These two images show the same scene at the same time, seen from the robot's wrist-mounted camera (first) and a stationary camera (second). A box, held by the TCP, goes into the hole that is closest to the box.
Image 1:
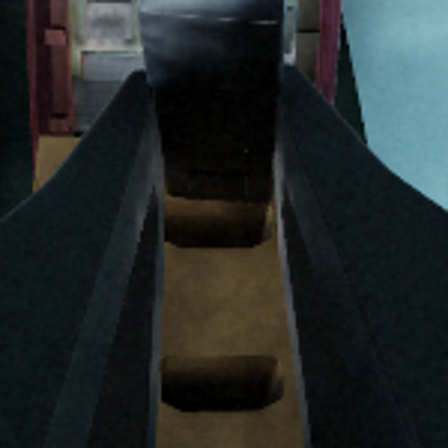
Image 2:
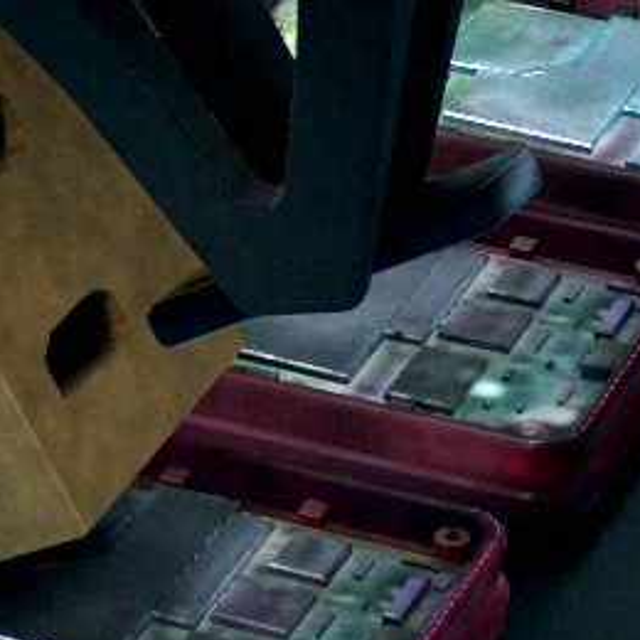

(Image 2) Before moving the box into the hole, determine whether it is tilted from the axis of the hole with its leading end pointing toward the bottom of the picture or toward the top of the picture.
down

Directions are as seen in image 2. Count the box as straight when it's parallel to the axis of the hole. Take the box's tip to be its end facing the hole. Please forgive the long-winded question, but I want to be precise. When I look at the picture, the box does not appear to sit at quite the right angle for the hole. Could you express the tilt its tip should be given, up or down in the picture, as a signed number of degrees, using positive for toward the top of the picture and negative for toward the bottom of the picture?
+2.2°
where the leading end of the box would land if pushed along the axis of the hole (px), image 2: (85, 340)

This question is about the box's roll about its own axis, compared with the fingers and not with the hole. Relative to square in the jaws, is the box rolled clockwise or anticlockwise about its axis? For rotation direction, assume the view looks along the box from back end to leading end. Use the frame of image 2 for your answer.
clockwise
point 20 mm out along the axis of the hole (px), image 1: (221, 164)
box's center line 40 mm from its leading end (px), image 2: (470, 201)
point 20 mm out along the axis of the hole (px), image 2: (225, 298)

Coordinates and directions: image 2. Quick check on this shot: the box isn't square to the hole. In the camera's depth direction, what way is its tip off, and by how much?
Toward the camera, 3.5°

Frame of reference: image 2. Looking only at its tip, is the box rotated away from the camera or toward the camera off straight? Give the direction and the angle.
Toward the camera, 3.5°

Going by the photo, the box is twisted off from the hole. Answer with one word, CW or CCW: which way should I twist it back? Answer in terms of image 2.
CCW

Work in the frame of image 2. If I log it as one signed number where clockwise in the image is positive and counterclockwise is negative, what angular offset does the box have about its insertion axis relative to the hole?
6.9°
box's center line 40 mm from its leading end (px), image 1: (212, 29)
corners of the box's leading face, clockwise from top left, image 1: (168, 168), (276, 176), (273, 208), (163, 201)
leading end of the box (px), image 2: (175, 311)
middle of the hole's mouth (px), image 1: (215, 224)

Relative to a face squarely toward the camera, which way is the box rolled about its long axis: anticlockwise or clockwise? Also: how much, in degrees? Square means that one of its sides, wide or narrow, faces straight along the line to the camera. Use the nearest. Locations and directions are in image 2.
anticlockwise, 10.1°
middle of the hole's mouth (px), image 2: (87, 342)
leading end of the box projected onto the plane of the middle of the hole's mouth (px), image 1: (216, 226)
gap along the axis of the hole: 13.2 mm
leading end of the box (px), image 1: (220, 188)

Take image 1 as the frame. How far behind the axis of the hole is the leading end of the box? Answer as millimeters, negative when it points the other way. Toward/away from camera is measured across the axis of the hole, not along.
-0.4
